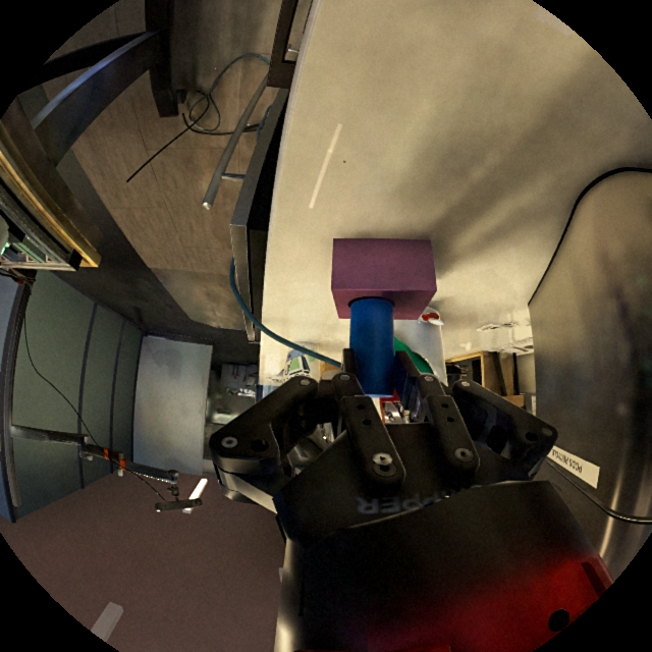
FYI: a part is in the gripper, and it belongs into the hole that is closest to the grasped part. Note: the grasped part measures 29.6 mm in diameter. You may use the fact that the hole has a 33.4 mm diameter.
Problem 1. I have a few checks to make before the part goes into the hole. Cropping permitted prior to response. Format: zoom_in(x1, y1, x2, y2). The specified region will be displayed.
zoom_in(280, 270, 430, 420)
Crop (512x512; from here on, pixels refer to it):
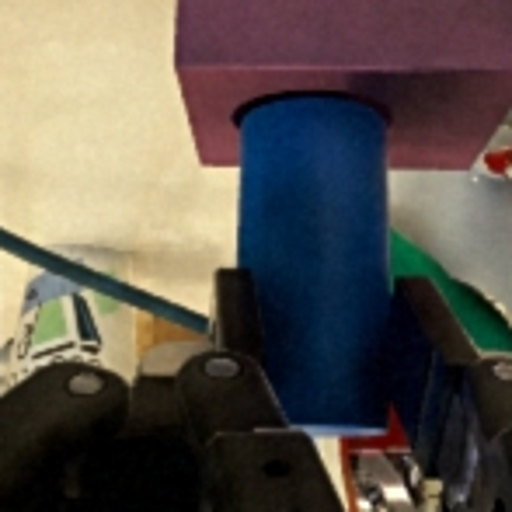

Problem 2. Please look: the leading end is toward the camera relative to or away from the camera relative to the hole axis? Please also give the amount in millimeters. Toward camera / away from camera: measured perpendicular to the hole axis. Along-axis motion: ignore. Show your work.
Leading end at (313, 126), hole at (312, 120)
Gap along the axis ≈ 2.1 mm
Pushed straight in, it lands at (313, 116)
Its miss has a component of 3.7 px toward the camera
Scale that way ≈ 1.69 px/mm
Offset = 3.7 / 1.69 = 2.2 mm
Final answer: 2.2 mm toward

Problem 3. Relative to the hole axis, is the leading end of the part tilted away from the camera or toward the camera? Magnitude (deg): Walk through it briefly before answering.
If it were straight, the part would be seen about 70° from end-on
It's seen about 67° from end-on
Its rear end leans 70 - 67 = 3° toward the camera, so its leading end points away from the camera
Final answer: 3 degrees away
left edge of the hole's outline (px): (231, 120)
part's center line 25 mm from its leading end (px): (313, 246)
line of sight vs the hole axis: 70 degrees
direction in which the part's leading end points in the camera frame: [0.06, -0.94, 0.32]
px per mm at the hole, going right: 4.9
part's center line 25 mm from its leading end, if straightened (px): (313, 247)
